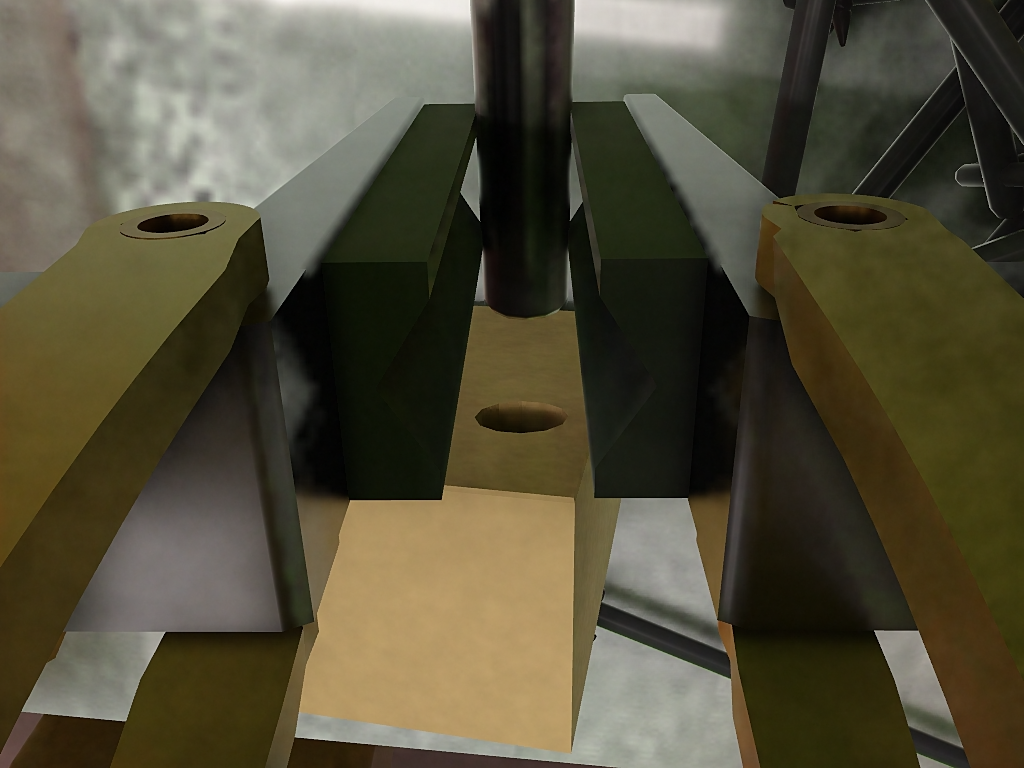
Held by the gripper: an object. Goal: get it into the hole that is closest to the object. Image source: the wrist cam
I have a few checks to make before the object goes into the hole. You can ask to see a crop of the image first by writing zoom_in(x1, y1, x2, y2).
zoom_in(260, 0, 760, 500)
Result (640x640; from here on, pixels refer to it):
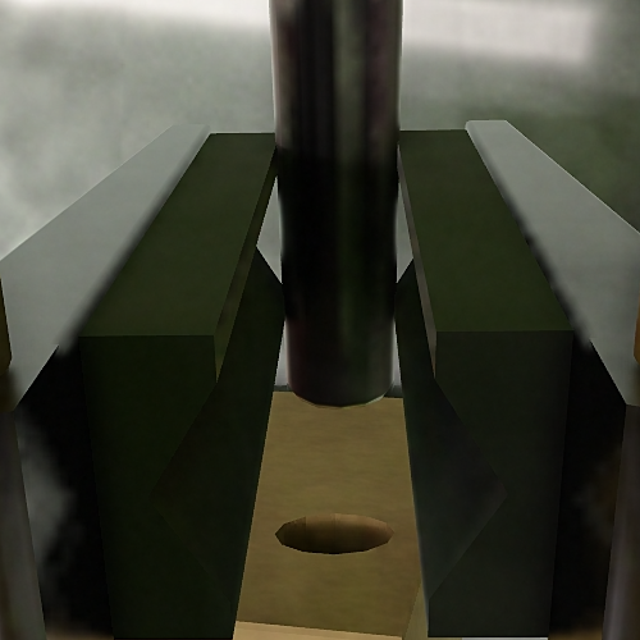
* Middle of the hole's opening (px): (334, 533)
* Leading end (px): (340, 390)
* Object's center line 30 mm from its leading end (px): (337, 145)
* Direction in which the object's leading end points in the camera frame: [0.02, 0.78, 0.62]

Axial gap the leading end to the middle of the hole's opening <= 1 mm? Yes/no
No
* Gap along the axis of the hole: 17.9 mm
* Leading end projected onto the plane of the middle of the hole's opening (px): (341, 527)

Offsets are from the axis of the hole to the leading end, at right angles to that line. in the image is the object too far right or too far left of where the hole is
too far right

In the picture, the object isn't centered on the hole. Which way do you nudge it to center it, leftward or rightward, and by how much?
Leftward, 0.9 mm

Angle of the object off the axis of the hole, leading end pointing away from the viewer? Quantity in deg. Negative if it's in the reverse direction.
15

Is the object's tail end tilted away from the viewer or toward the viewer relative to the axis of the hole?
Toward

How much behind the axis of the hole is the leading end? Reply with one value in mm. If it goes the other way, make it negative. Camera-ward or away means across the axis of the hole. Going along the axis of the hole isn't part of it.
1.7
